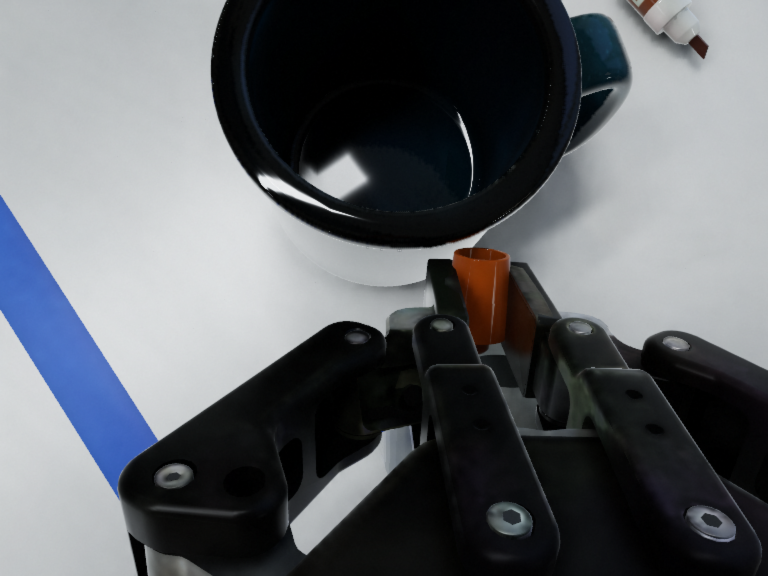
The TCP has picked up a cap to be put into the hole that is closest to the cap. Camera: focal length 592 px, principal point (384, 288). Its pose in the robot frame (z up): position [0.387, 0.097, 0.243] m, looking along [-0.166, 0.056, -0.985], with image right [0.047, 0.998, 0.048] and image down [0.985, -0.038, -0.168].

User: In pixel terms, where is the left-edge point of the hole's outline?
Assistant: (466, 366)
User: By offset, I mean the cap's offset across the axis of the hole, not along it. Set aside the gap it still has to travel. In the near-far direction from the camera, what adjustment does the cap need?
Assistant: Move it farther from the camera.
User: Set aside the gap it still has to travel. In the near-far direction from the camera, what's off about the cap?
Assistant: It's too near the camera.
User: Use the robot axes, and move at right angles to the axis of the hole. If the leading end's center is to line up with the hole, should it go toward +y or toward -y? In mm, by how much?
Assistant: 9.8 mm +y
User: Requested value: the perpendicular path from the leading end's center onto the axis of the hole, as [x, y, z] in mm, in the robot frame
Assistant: [0.3, 9.8, -0.4]
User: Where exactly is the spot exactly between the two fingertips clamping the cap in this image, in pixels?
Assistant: (473, 292)
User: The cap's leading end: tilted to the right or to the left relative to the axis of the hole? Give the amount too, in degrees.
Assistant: 1° left
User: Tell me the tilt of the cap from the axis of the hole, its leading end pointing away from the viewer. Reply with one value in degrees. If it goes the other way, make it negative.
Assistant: -1
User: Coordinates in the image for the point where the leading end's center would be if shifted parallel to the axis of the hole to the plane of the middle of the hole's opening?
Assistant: (470, 370)
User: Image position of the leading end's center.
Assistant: (472, 349)
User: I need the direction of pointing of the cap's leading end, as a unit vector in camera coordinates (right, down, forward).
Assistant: [-0.05, 0.95, 0.30]
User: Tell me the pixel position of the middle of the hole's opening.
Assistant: (503, 370)
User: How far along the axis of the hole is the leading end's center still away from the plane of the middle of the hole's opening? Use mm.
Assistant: 6.6 mm
